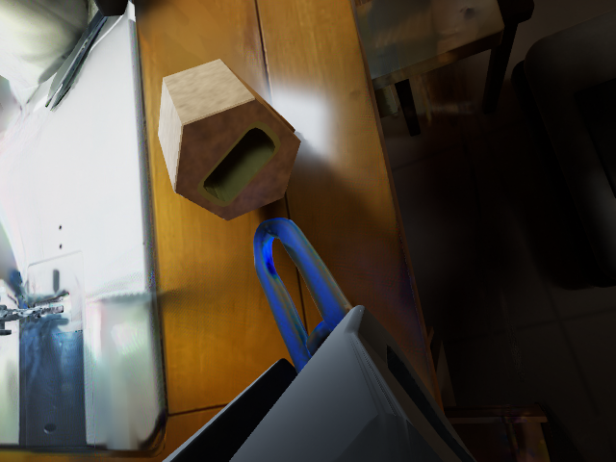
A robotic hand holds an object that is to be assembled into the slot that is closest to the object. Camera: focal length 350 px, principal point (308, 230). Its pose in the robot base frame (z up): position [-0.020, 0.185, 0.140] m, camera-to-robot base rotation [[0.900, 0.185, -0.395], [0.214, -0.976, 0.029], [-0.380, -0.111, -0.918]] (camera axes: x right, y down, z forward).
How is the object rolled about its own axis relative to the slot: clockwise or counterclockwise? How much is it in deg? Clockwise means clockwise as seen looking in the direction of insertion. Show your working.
Across its leading end, its midline runs from (257, 231) to (273, 217)
Matched to the slot, that would run from (257, 231) to (273, 217)
So it's rolled about 0°
Answer: 0 degrees
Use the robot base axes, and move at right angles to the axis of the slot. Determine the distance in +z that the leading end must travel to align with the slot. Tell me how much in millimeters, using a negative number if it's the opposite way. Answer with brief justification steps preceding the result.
Move right ≈ 2.2 mm, along [0.66, 0.67, -0.36]
Move away from the camera ≈ -19.3 mm, along [0.09, -0.54, -0.84]
z: 2.2 × -0.36 + -19.3 × -0.84 = 15.4 mm
Answer: +15.4
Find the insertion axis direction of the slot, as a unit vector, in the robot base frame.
[-0.75, 0.52, -0.41]
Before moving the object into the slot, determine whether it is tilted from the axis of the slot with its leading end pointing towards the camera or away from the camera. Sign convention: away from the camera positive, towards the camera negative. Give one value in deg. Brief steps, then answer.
Leading end at (265, 224)
30 mm back along its center line: (301, 295)
If it were straight, that would be at (298, 284)
The difference has a component of 12.9 px away from the camera
At about 1.97 px/mm, that's 12.9 / 1.97 = 6.5 mm
Its tail end leans asin(6.5 / 30) = 13° that way, so its leading end points towards the camera
Answer: -13
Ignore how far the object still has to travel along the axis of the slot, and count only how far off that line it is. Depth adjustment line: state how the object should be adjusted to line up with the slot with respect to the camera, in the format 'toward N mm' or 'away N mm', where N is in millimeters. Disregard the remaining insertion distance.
toward 19.3 mm
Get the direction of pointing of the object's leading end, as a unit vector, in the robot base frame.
[-0.73, 0.64, -0.23]
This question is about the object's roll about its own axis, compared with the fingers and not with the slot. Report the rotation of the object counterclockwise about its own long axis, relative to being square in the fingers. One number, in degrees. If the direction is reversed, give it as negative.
0
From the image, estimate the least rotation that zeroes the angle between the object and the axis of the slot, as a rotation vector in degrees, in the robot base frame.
[-8, -7, 6]
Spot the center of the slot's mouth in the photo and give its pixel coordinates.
(240, 166)
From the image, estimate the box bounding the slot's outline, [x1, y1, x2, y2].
[203, 127, 273, 201]
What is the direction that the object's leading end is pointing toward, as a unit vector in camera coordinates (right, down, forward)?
[-0.43, -0.74, 0.52]
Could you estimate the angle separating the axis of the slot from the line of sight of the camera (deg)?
32
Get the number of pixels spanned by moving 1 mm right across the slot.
3.0
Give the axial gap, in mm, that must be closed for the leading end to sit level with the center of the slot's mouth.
10.1 mm
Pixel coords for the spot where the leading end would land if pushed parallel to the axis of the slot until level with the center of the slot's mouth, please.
(256, 208)
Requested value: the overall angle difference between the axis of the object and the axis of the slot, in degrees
13
